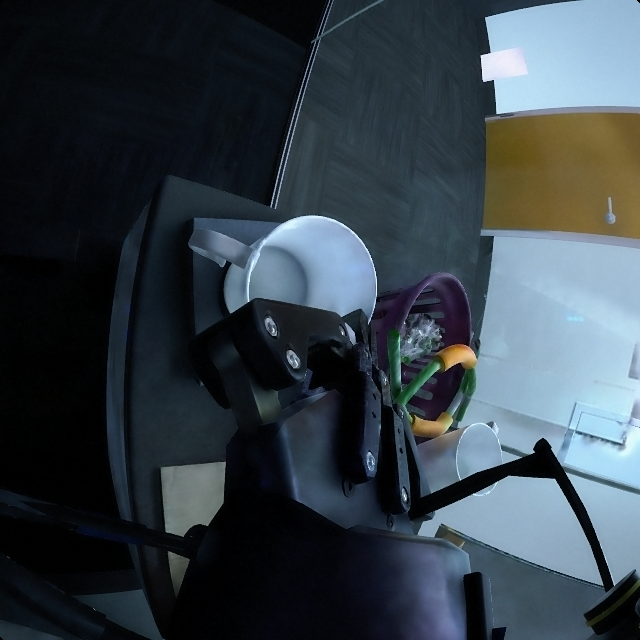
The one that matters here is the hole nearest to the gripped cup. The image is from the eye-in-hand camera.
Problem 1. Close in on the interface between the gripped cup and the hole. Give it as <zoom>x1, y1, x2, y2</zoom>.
<zoom>150, 150, 420, 420</zoom>
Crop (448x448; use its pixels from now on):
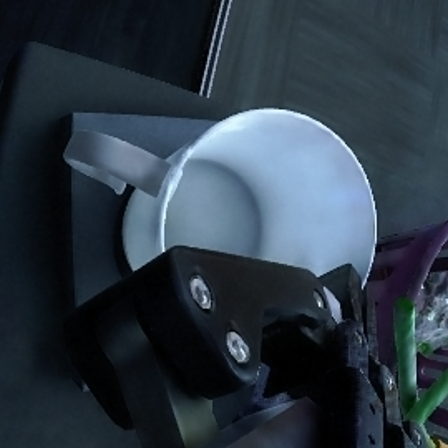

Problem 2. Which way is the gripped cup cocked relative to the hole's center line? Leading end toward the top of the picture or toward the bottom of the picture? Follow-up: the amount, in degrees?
2° down

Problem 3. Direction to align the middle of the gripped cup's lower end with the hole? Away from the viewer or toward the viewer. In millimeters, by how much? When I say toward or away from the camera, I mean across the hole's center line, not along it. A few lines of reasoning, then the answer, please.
Leading end at (192, 230), hole at (180, 236)
Gap along the axis ≈ 9.6 mm
Pushed straight in, it lands at (182, 228)
Its miss has a component of 0.1 px away from the viewer
Scale that way ≈ 1.9 px/mm
Offset = 0.1 / 1.9 = 0.1 mm
So: 0.1 mm toward

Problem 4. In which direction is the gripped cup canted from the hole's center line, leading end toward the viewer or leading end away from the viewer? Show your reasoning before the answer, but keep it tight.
If it were straight, the gripped cup would be seen about 30° from end-on
It's seen about 19° from end-on
Its tail end leans 30 - 19 = 11° toward the viewer, so its leading end points away from the viewer
So: away
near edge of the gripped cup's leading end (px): (121, 219)
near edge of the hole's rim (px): (112, 225)
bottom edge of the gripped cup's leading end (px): (181, 302)
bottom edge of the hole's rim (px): (168, 309)
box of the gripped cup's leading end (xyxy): [122, 158, 256, 302]
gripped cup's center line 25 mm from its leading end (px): (212, 231)
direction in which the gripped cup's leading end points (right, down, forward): [-0.48, -0.10, 0.87]
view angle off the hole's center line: 29°
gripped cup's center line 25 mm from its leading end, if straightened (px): (223, 235)
